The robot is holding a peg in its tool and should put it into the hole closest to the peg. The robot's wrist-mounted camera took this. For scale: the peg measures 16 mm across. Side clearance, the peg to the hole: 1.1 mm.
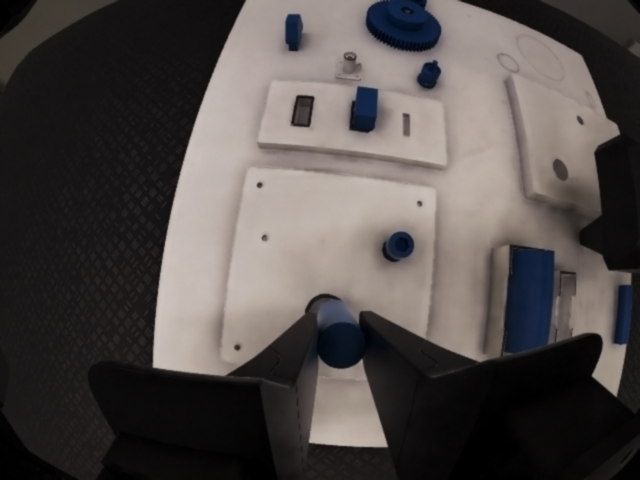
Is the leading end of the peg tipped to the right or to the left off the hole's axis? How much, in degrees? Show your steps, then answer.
Leading end at (334,315)
30 mm back along its center line: (338,331)
If it were straight, that would be at (337,323)
The difference has a component of 1.0 px to the right
At about 2.64 px/mm, that's 1.0 / 2.64 = 0.4 mm
Its rear end leans asin(0.4 / 30) = 1° that way, so its leading end points to the left
Answer: 1° left
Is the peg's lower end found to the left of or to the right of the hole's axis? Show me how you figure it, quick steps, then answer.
Leading end at (334,315), hole at (326,315)
Gap along the axis ≈ 10.2 mm
Pushed straight in, it lands at (333,313)
Its miss has a component of 7.4 px to the right
Scale that way ≈ 1.94 px/mm
Offset = 7.4 / 1.94 = 3.8 mm
Answer: Right
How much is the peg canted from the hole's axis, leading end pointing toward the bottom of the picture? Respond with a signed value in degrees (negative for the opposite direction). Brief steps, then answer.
Leading end at (334,315)
30 mm back along its center line: (338,331)
If it were straight, that would be at (337,323)
The difference has a component of 8.4 px toward the bottom of the picture
At about 2.58 px/mm, that's 8.4 / 2.58 = 3.3 mm
Its rear end leans asin(3.3 / 30) = 6° that way, so its leading end points toward the top of the picture
Answer: -6
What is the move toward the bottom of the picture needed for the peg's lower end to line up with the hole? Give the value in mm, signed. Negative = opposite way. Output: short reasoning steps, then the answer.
Leading end at (334,315), hole at (326,315)
Gap along the axis ≈ 10.2 mm
Pushed straight in, it lands at (333,313)
Its miss has a component of 1.6 px toward the top of the picture
Scale that way ≈ 1.91 px/mm
Offset = 1.6 / 1.91 = 0.8 mm
Answer: +0.8
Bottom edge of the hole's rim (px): (326,332)
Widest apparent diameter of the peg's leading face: 33 px
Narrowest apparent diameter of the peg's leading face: 32 px
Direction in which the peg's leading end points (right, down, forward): [0.00, 0.05, 1.00]
